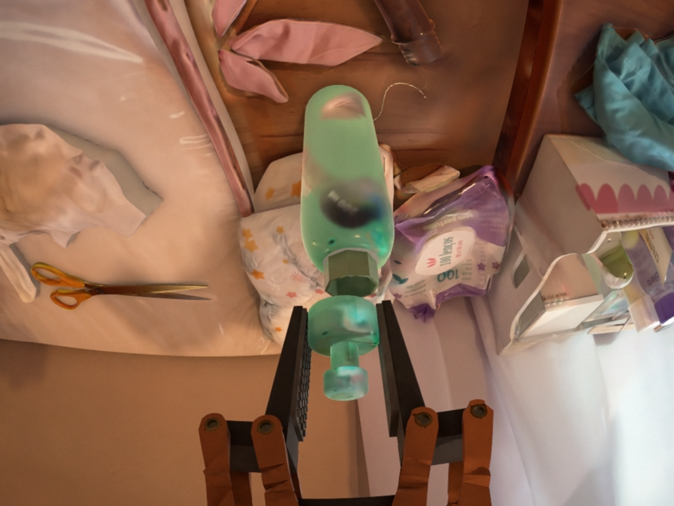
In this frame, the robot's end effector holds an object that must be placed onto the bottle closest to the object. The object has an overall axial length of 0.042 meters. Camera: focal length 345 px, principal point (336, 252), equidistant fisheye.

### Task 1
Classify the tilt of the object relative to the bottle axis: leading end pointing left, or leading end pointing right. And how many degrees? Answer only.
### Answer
0 degrees

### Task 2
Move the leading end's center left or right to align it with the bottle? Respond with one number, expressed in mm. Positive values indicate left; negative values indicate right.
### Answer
-5.5

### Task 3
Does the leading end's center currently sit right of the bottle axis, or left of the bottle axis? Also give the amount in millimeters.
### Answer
Left, 5.5 mm

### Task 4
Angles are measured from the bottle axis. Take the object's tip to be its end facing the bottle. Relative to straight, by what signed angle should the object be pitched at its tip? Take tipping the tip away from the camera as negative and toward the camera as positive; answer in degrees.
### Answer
+4°
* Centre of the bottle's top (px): (351, 288)
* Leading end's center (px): (342, 312)
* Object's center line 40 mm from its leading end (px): (346, 392)
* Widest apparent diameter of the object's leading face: 69 px
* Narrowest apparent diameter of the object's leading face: 33 px
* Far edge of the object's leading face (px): (343, 327)
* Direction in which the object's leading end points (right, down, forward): [-0.03, -0.78, 0.62]
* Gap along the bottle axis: 14.2 mm
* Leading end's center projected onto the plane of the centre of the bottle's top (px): (341, 287)
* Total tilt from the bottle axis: 4 degrees
